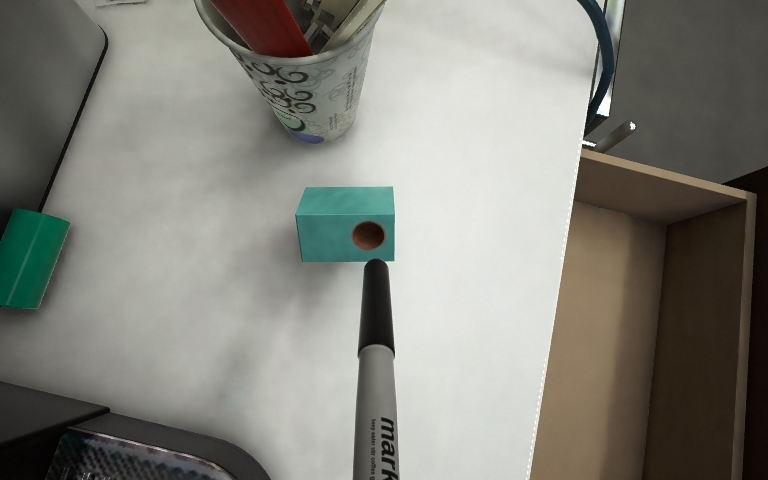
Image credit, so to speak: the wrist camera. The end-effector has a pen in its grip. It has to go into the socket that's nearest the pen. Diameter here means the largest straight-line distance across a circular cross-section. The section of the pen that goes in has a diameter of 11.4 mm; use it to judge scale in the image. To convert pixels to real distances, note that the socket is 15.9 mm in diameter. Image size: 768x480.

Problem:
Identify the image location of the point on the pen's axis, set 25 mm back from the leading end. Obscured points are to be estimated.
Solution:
(376, 303)
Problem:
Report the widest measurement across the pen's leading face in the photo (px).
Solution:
22
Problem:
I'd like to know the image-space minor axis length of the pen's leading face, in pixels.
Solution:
18
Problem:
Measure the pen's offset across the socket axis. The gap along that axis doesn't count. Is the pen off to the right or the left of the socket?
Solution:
It's off to the right.
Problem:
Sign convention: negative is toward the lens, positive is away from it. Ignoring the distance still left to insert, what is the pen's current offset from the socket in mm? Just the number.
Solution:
-1.8
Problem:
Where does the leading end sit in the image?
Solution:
(376, 265)
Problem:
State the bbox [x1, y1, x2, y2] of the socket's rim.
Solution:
[352, 222, 384, 248]
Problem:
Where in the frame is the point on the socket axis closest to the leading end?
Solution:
(367, 268)
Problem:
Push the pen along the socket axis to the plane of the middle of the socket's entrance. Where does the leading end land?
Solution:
(376, 233)
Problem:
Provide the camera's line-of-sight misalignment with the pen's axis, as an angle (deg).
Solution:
36
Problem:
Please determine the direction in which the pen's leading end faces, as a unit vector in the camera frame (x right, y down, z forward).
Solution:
[-0.02, -0.53, 0.85]
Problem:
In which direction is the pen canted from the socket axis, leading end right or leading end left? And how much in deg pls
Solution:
1° left
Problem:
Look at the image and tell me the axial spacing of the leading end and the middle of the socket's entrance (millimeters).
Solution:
28.3
